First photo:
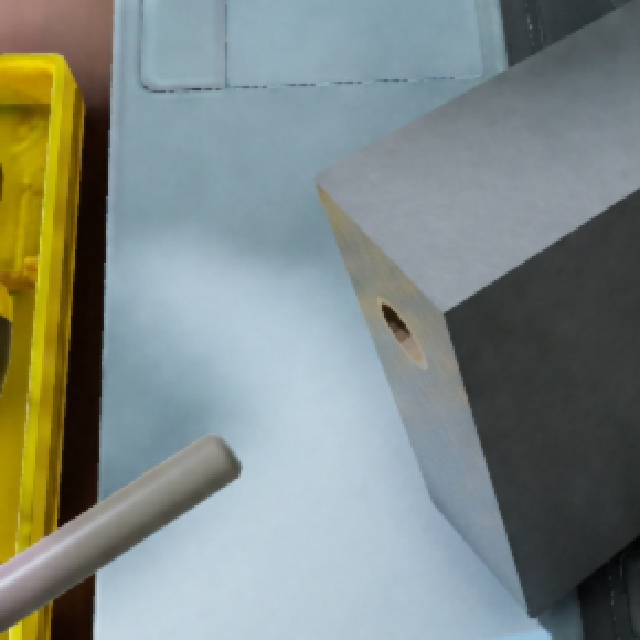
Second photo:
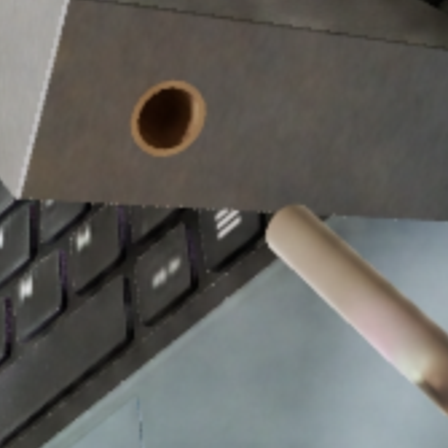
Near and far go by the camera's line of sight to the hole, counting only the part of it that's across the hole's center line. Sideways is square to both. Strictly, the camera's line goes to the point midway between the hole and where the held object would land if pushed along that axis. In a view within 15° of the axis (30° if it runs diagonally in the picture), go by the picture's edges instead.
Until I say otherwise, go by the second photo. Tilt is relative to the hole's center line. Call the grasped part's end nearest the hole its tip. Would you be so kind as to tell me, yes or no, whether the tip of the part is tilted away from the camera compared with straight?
No

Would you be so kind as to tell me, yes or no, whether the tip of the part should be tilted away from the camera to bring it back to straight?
Yes

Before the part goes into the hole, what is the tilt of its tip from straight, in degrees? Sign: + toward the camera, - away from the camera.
+7°

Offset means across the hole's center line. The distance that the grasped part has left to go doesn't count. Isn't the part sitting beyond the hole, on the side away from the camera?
Yes

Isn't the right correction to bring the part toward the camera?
Yes
